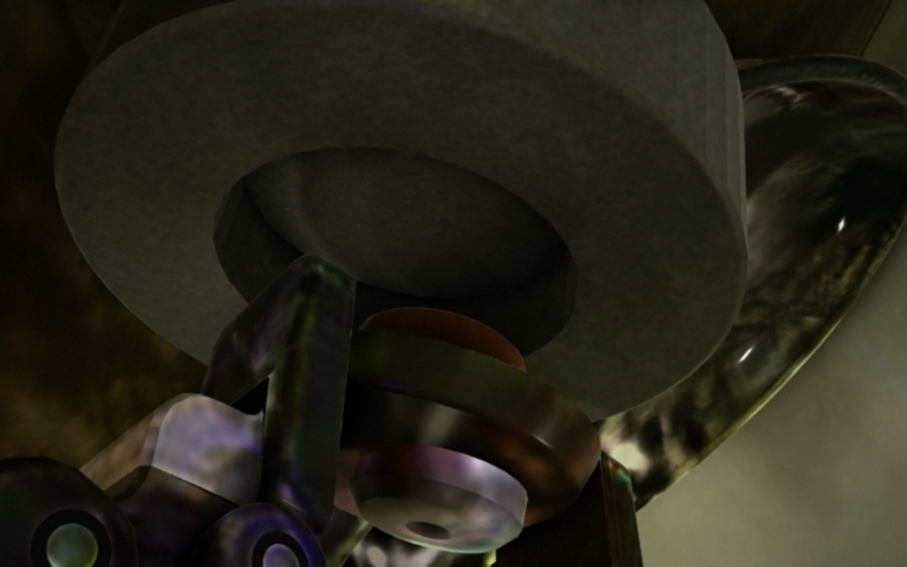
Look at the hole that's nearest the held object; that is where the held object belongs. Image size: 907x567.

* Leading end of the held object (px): (443, 347)
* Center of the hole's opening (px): (394, 275)
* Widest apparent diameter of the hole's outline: 371 px
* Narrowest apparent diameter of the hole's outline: 215 px
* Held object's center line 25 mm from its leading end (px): (399, 515)
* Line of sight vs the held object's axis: 63.4°
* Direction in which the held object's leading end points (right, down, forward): [0.22, -0.83, 0.50]
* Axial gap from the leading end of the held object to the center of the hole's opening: 7.7 mm
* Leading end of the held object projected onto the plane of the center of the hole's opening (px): (451, 303)
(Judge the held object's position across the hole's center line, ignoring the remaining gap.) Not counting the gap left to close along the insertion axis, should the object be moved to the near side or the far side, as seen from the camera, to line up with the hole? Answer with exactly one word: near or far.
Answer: near
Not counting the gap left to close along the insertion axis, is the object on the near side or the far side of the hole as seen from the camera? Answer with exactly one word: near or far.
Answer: far
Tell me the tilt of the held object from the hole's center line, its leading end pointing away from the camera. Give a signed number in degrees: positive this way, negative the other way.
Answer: -5.3
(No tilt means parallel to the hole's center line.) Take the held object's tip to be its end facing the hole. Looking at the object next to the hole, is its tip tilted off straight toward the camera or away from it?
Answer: Its tip is tilted off toward the camera.
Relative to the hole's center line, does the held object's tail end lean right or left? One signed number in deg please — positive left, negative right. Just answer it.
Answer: 3.8
